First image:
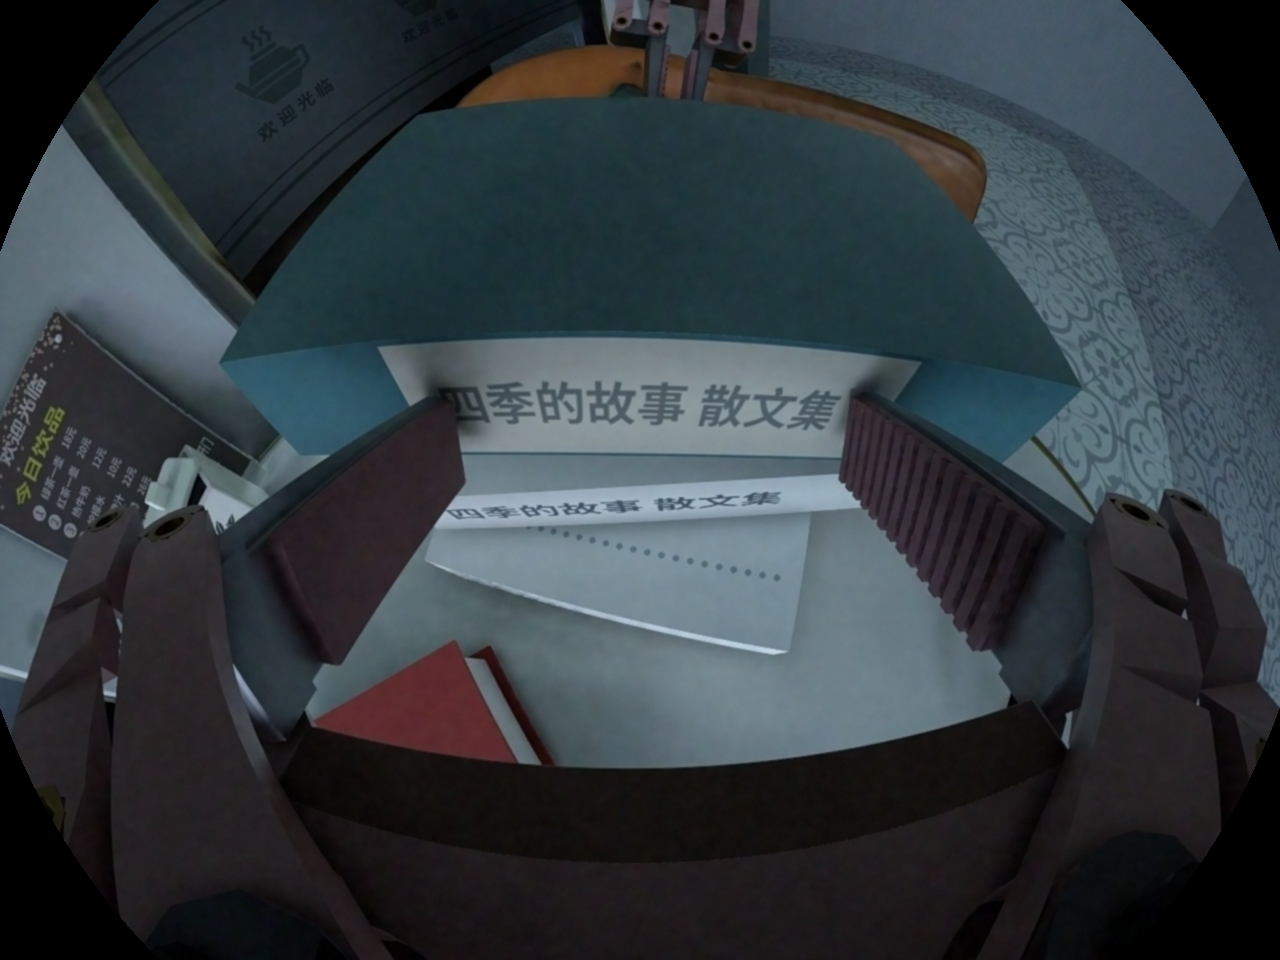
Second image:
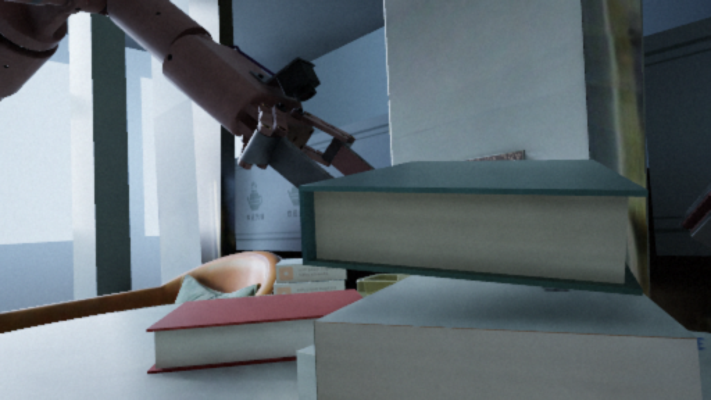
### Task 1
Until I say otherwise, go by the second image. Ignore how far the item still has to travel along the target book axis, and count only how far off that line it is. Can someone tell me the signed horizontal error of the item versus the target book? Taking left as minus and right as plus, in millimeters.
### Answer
-11.4 mm

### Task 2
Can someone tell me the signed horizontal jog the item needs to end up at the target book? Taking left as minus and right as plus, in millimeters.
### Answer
+11.4 mm

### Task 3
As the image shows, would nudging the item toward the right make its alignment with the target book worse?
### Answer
No

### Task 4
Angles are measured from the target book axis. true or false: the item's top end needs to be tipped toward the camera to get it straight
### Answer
false

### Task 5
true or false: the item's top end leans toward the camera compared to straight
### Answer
true

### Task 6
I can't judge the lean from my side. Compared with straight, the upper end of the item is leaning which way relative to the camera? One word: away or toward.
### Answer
toward

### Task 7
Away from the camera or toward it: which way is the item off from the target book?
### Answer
away

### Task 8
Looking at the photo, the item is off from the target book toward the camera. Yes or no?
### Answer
No

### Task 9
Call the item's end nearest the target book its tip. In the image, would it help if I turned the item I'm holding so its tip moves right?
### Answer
Yes

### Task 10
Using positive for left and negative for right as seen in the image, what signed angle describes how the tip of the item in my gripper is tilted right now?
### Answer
4°
